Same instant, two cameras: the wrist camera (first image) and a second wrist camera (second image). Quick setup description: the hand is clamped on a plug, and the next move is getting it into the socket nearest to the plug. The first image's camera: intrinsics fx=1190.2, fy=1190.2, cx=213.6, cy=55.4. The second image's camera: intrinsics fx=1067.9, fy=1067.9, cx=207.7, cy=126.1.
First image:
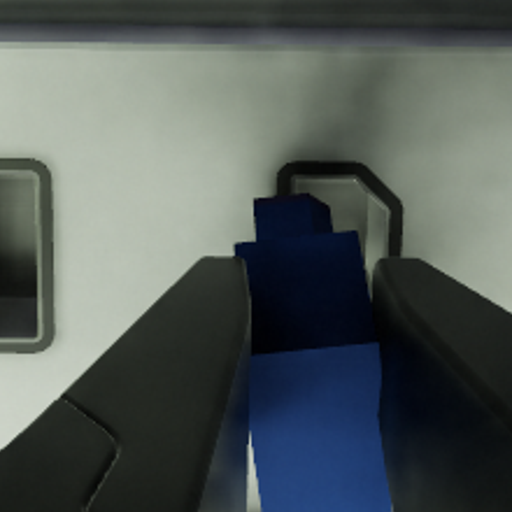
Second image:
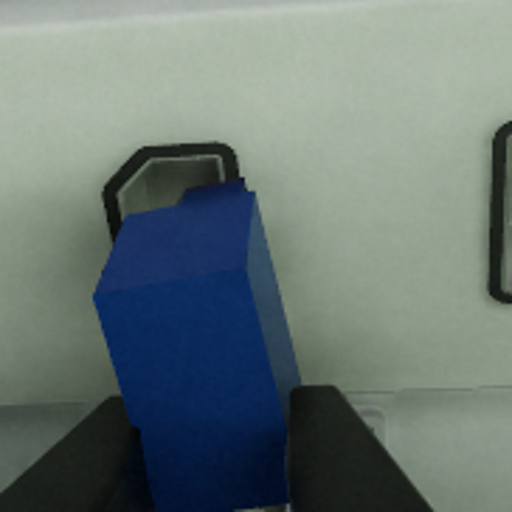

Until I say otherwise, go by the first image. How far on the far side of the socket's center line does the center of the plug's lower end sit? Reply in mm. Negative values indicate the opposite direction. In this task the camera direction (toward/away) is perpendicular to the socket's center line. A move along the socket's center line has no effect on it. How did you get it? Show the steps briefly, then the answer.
The first image: leading end at (297, 256), socket at (335, 256)
The second image: leading end at (224, 259), socket at (181, 237)
Let g be the gap along the axis, d the offset away from the first image's camera, and s the offset to the right in the first image
s ≈ -4.0 mm
In the first image it looks -1.1 mm out along the axis: 0.41 g + 0.91 d + 0.03 s = -1.1
In the second image it looks 1.6 mm out along the axis: 0.63 g - 0.68 d + 0.37 s = 1.6
Solving: g = 2.5 mm, d = -2.2 mm
=> -2.2
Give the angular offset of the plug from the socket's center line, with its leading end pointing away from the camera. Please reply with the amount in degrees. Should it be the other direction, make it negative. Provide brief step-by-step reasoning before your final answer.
Leading end at (297, 256)
20 mm back along its center line: (312, 388)
If it were straight, that would be at (316, 342)
The difference has a component of 47.9 px farther from the camera
At about 9.74 px/mm, that's 47.9 / 9.74 = 4.9 mm
Its tail end leans asin(4.9 / 20) = 14° that way, so its leading end points closer to the camera
=> -14
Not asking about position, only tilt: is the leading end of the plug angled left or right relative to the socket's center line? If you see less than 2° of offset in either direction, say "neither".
right
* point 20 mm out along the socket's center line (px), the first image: (359, 340)
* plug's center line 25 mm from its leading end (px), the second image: (202, 392)
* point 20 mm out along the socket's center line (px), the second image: (162, 380)
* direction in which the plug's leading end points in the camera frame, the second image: [0.08, -0.30, 0.95]
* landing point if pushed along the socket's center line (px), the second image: (225, 243)
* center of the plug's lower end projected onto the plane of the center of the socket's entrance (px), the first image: (295, 247)
